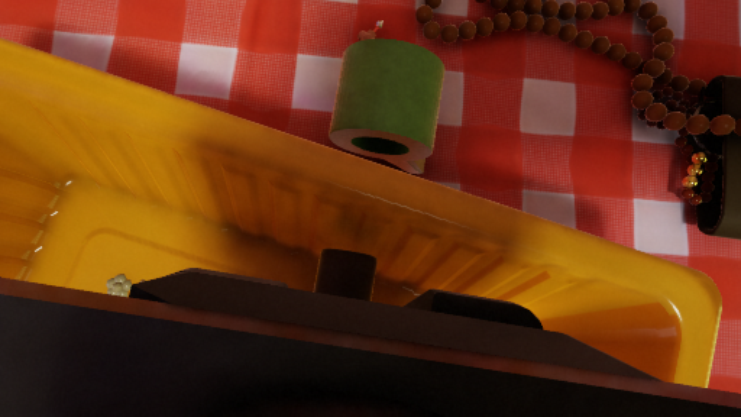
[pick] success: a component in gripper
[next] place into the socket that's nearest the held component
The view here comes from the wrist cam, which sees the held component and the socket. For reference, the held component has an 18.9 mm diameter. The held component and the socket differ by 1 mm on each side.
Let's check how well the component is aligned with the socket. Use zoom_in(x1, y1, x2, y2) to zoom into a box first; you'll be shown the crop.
zoom_in(240, 110, 490, 360)
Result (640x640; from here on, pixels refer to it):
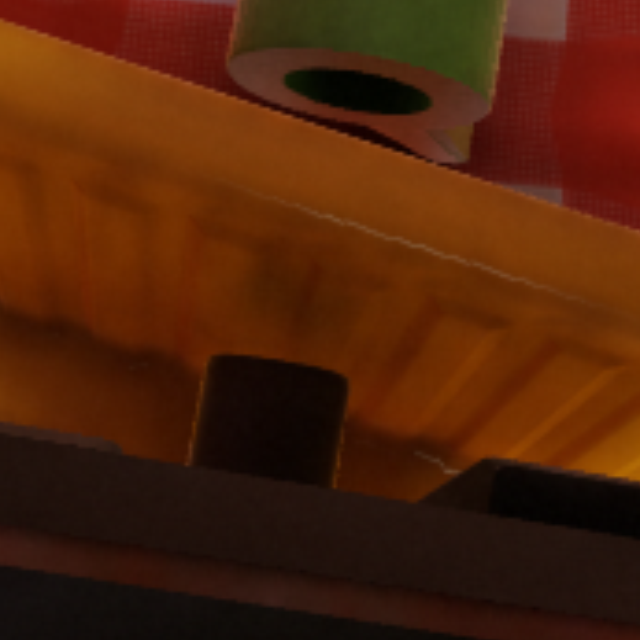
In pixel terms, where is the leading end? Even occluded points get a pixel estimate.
(279, 364)
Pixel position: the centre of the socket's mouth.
(357, 92)
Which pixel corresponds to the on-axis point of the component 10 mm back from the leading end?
(266, 441)
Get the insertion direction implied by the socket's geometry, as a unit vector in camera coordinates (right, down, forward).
[0.16, -0.98, 0.11]
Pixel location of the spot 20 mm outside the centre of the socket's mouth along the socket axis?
(333, 234)
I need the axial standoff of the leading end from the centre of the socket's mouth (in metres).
0.0386 m
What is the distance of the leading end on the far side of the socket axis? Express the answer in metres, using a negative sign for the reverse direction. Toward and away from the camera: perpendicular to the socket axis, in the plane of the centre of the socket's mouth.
-0.0059
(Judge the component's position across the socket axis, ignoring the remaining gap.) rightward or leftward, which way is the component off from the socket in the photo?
leftward
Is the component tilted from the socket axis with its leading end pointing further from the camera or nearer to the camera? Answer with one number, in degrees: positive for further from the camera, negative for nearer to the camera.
4
